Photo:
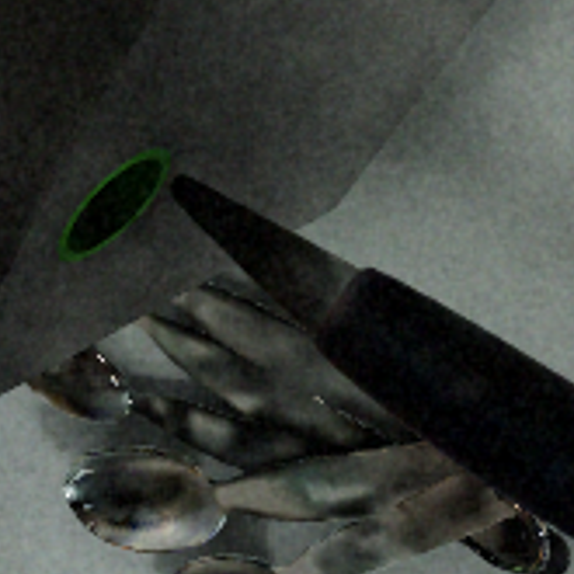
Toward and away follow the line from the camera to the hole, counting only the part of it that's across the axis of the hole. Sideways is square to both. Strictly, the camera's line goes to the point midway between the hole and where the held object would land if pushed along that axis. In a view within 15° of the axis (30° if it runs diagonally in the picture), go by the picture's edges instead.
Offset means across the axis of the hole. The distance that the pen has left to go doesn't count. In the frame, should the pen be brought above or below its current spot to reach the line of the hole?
Below
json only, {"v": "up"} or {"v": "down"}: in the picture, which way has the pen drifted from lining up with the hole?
{"v": "up"}
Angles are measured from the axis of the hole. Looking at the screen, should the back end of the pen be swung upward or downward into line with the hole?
downward
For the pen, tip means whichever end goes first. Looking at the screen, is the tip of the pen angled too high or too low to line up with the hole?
Too low
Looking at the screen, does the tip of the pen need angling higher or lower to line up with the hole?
Higher
